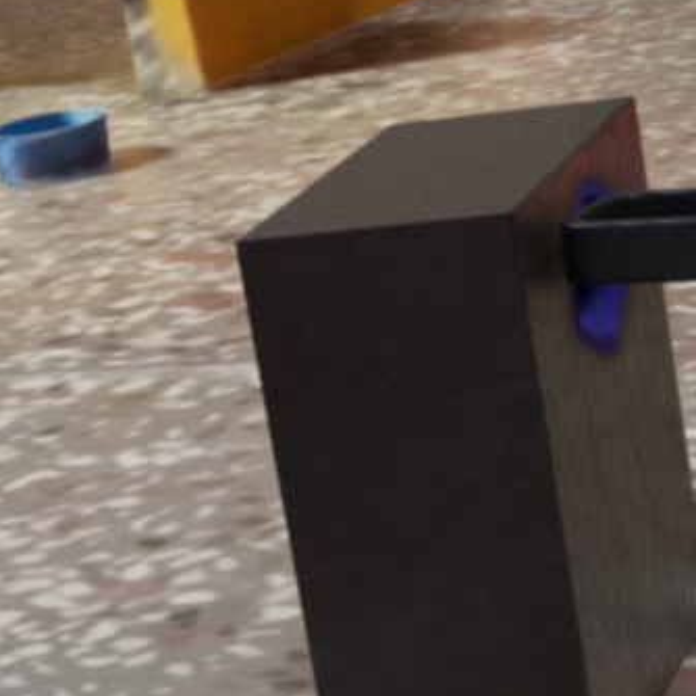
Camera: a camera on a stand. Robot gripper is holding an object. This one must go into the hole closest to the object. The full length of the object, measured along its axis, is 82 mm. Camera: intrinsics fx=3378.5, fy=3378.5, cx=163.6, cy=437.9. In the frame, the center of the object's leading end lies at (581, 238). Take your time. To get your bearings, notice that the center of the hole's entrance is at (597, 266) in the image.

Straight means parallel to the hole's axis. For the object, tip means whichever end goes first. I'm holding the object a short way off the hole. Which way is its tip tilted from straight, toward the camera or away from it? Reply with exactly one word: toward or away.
away
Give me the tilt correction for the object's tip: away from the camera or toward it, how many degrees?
Toward the camera, 10°
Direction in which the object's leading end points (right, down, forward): [-0.85, 0.01, 0.53]
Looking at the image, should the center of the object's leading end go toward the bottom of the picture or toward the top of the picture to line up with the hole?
Down
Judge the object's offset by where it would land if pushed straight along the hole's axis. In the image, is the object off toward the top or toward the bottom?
Top
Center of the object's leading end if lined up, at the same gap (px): (612, 265)
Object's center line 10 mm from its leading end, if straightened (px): (641, 232)
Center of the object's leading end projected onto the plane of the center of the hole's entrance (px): (566, 240)
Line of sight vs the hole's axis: 75°
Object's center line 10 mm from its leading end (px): (638, 235)
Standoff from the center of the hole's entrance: 2.5 mm
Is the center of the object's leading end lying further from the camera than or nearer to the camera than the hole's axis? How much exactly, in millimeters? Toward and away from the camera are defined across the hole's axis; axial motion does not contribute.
17.9 mm nearer
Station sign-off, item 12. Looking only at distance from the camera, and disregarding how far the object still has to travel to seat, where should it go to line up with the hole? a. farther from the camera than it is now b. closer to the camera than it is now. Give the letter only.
a
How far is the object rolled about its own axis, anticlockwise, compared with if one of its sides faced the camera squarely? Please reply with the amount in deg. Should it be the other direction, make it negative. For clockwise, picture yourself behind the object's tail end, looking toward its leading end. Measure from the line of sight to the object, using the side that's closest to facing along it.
11
